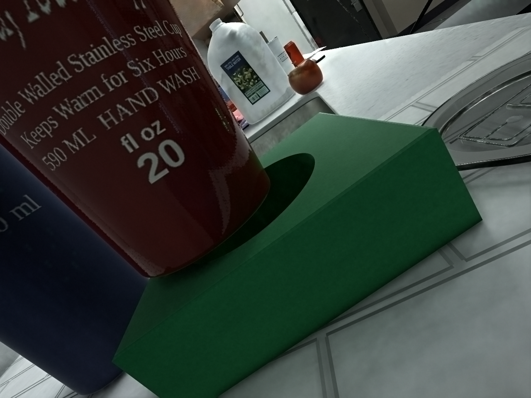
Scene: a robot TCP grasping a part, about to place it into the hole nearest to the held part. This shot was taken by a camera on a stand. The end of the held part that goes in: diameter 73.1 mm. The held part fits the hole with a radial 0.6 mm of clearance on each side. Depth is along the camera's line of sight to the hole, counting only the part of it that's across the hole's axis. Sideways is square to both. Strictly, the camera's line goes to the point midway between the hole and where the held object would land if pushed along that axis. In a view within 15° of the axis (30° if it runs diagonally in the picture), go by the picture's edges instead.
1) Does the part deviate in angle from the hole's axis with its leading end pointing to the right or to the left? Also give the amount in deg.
Left, 5°
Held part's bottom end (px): [207, 223]
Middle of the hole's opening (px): [247, 202]
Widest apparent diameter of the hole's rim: 162 px
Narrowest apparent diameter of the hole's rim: 48 px
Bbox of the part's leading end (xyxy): [143, 178, 271, 279]
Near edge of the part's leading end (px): [219, 247]
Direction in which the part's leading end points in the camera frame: [0.53, 0.79, 0.31]
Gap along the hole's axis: 4.8 mm
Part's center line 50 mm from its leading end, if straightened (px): [127, 134]
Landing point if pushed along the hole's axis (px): [214, 230]
